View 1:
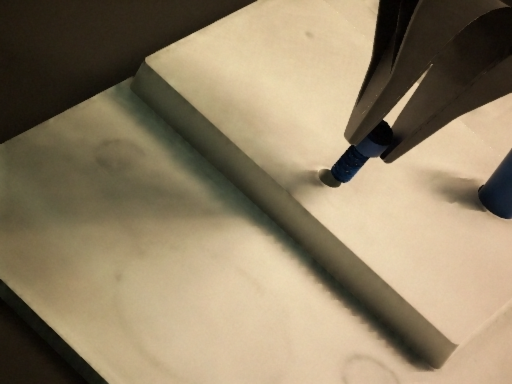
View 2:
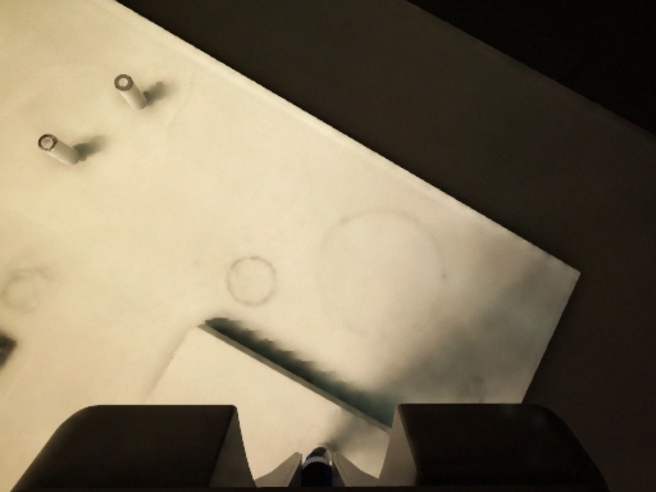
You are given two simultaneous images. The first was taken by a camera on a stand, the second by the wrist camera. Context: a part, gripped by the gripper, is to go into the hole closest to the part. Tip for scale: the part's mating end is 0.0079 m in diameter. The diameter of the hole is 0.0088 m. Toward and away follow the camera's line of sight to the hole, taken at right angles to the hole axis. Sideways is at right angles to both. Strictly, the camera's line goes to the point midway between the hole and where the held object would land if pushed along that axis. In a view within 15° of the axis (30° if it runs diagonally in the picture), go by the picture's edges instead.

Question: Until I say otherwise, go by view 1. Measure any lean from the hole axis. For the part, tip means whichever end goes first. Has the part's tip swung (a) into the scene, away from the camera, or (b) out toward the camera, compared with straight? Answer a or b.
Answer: a
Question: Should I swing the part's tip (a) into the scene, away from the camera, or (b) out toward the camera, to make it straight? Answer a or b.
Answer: b
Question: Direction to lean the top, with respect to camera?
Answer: Away from the camera.
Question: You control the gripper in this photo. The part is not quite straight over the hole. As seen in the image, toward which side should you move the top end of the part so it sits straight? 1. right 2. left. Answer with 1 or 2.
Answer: 2
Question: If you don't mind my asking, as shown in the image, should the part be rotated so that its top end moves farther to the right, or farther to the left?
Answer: Its top end should move 5° farther to the left.
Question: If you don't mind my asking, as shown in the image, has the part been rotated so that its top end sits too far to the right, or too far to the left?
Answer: Its top end sits 5° too far to the right.
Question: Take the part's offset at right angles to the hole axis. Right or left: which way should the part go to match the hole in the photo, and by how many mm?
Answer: Left, 2 mm
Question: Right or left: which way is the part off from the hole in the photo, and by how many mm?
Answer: Right, 2 mm
